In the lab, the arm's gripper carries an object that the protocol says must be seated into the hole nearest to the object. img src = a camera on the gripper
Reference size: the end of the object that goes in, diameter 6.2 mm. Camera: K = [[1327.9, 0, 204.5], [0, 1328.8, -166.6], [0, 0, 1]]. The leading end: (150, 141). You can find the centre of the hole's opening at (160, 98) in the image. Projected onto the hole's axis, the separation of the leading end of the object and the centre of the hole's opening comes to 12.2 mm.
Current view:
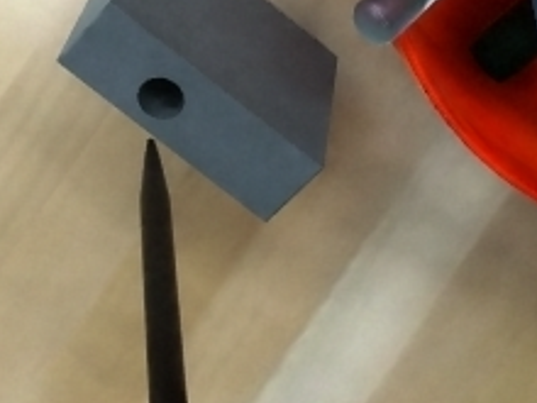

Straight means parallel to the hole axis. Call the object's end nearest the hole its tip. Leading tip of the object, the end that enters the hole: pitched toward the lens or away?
Away

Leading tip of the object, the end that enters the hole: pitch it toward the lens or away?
Toward the lens

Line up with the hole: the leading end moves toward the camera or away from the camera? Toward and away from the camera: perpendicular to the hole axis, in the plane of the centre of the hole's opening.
Toward

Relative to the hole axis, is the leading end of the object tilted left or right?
Left

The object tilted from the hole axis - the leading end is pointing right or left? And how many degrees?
13° left

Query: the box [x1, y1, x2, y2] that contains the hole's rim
[137, 77, 184, 119]

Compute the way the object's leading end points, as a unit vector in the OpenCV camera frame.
[-0.08, -0.35, 0.93]

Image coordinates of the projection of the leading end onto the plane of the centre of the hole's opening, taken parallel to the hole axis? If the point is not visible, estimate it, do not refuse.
(161, 109)

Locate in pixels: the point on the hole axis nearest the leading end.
(150, 129)

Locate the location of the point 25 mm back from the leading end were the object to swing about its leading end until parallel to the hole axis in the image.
(125, 214)
